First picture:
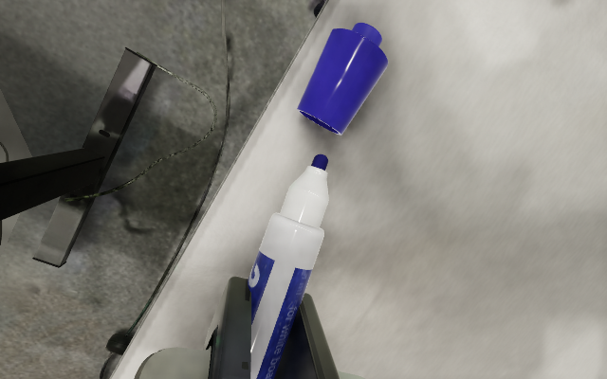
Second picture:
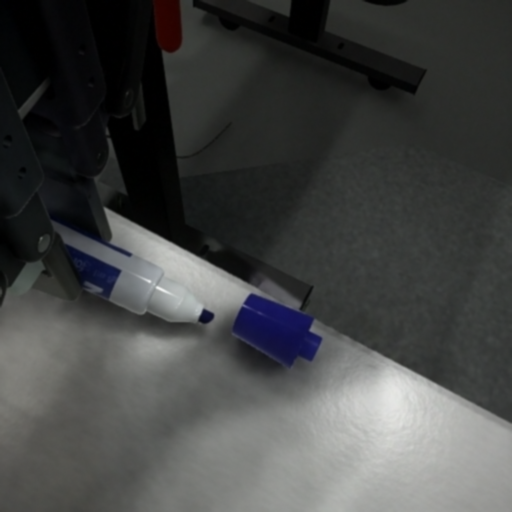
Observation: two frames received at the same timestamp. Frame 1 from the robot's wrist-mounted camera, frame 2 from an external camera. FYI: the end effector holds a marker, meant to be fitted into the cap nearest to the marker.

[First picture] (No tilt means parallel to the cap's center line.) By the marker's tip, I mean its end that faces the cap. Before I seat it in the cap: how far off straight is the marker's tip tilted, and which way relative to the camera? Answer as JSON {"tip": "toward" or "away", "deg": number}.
{"tip": "away", "deg": 13.1}

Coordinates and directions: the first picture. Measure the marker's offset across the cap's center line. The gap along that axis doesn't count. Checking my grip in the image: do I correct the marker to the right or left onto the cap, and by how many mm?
Left, 6 mm

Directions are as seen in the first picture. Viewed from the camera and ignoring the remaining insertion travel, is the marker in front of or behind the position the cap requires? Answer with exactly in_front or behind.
behind

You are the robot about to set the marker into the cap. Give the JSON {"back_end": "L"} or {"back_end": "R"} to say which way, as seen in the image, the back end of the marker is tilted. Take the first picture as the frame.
{"back_end": "R"}

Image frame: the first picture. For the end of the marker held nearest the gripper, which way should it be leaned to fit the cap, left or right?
left
